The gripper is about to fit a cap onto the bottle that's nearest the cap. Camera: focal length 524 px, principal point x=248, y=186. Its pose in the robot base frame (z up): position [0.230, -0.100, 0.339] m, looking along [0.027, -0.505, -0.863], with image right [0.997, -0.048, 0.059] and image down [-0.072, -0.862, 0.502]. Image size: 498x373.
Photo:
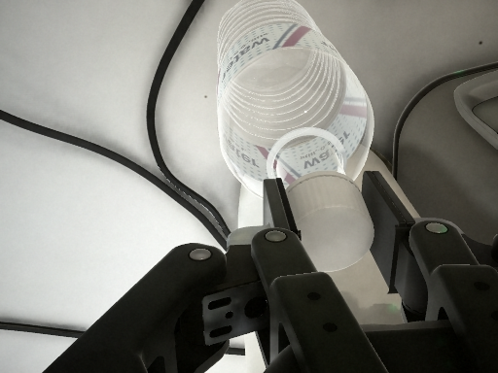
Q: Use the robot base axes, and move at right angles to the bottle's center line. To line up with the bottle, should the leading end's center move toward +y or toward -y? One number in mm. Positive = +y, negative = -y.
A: 5
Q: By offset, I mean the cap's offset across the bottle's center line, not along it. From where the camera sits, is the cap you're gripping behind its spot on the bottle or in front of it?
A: Behind
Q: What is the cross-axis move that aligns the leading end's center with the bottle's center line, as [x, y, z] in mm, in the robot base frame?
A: [-1.7, 5.2, 0.0]
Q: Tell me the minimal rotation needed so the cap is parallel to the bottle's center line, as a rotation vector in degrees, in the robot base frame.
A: [-5, -1, 0]
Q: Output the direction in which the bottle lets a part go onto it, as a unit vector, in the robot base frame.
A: [0.00, 0.00, -1.00]
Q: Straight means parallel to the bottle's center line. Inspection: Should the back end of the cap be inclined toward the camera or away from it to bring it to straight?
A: The back end should be inclined 5° toward the camera.
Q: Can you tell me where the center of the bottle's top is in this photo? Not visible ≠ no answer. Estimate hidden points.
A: x=314, y=189
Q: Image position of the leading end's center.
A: x=320, y=205
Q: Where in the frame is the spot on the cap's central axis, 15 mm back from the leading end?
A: x=329, y=234
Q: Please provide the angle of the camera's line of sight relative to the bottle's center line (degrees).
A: 32°
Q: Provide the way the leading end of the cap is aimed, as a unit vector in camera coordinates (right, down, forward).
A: [-0.07, -0.58, 0.81]
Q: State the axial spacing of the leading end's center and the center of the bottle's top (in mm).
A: 2 mm
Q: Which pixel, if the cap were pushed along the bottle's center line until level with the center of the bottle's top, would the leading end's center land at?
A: x=319, y=202
